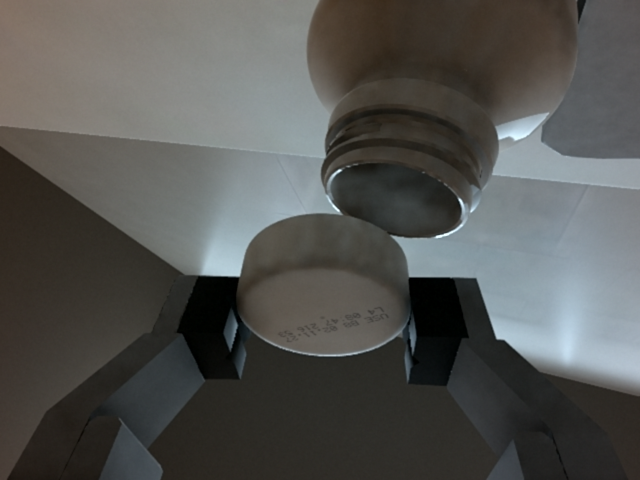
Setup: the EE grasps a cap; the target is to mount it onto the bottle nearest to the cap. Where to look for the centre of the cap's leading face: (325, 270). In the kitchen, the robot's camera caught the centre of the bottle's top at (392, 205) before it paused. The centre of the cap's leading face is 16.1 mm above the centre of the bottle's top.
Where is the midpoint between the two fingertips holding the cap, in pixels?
(325, 289)
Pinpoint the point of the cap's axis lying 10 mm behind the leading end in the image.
(323, 306)
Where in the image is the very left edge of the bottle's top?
(322, 185)
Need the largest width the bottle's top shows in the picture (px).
150 px
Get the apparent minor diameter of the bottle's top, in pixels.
75 px
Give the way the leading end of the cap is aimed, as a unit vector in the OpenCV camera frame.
[0.06, -0.73, 0.68]
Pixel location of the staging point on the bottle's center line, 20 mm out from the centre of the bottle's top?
(370, 286)
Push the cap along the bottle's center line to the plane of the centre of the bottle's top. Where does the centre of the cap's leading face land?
(343, 213)
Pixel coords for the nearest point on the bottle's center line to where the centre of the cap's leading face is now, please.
(375, 269)
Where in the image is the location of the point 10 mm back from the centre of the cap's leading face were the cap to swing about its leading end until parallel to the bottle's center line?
(312, 310)
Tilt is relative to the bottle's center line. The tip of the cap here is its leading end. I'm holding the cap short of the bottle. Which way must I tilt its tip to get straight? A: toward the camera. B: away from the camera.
A
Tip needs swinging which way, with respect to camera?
Toward the camera.
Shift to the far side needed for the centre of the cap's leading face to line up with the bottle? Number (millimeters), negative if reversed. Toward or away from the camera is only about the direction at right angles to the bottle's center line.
-11
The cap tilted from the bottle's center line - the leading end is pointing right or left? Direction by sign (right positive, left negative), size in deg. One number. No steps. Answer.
-12
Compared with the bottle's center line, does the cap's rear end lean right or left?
right
